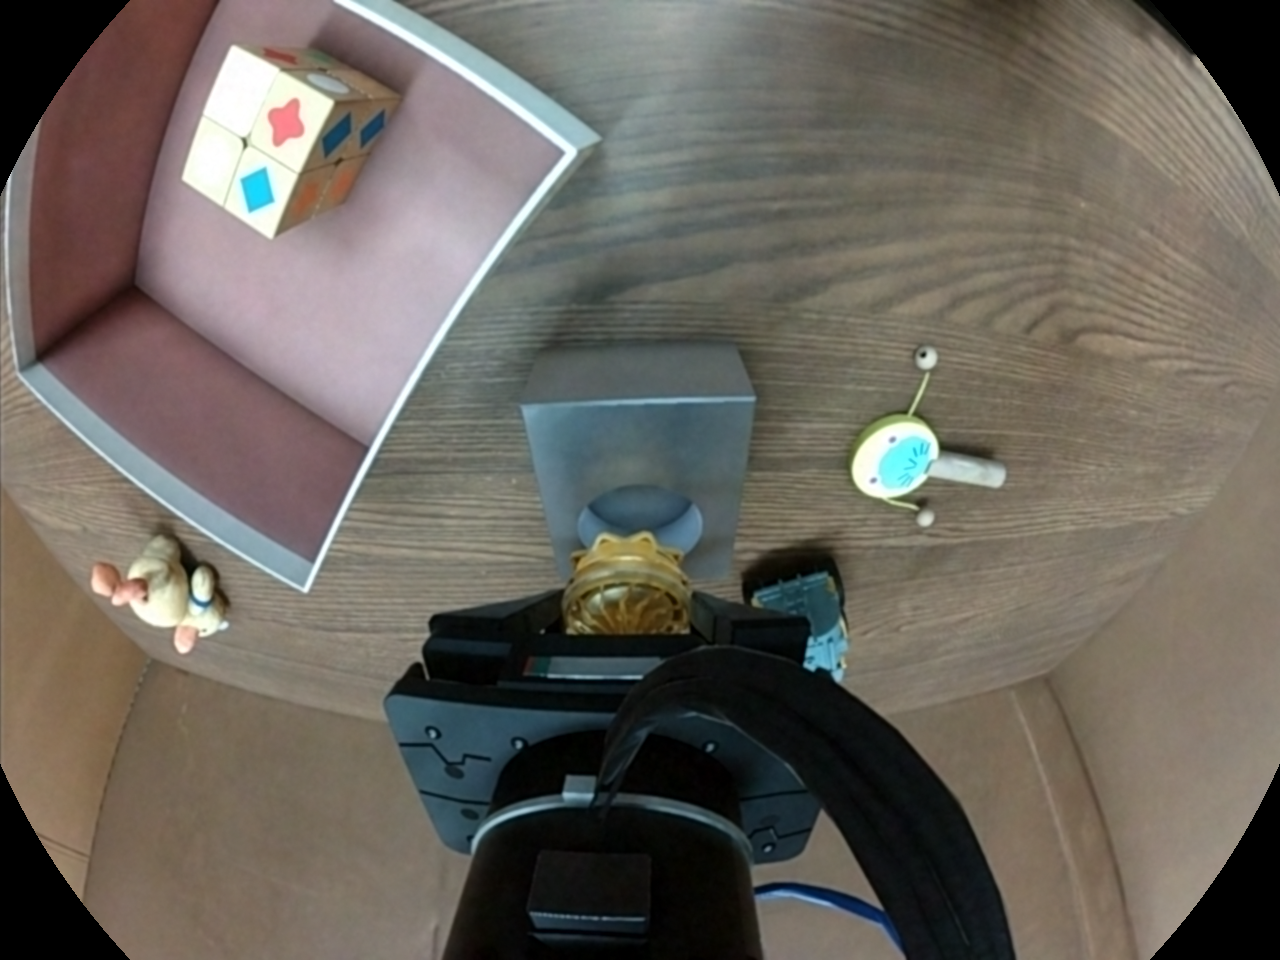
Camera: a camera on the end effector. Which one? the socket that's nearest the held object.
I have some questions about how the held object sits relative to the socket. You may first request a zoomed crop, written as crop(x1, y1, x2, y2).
crop(530, 460, 750, 680)
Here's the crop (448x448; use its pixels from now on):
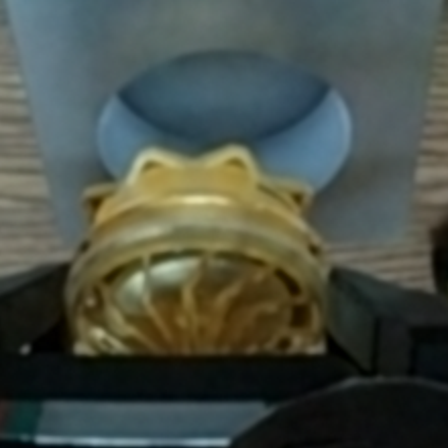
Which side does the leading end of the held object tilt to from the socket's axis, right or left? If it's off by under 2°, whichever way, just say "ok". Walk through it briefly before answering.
Leading end at (199, 231)
30 mm back along its center line: (198, 350)
If it were straight, that would be at (199, 358)
The difference has a component of 0.3 px left
At about 5.38 px/mm, that's 0.3 / 5.38 = 0.1 mm
Its rear end leans asin(0.1 / 30) = 0° that way
Answer: ok
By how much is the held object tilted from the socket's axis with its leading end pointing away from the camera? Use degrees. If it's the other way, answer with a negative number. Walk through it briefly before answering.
Leading end at (199, 231)
30 mm back along its center line: (198, 350)
If it were straight, that would be at (199, 358)
The difference has a component of 7.1 px toward the camera
At about 2.63 px/mm, that's 7.1 / 2.63 = 2.7 mm
Its rear end leans asin(2.7 / 30) = 5° that way, so its leading end points away from the camera
Answer: 5
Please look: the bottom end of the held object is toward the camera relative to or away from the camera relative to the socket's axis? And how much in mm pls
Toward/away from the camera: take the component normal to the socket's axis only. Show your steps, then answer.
Leading end at (199, 231), socket at (225, 142)
Gap along the axis ≈ 16.0 mm
Pushed straight in, it lands at (199, 172)
Its miss has a component of 29.8 px away from the camera
Scale that way ≈ 3.09 px/mm
Offset = 29.8 / 3.09 = 9.6 mm
Answer: 9.6 mm away
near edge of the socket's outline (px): (225, 48)
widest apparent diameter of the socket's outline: 252 px
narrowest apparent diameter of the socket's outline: 170 px
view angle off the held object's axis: 48°
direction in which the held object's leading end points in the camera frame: [-0.01, -0.60, 0.80]
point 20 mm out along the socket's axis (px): (226, 218)
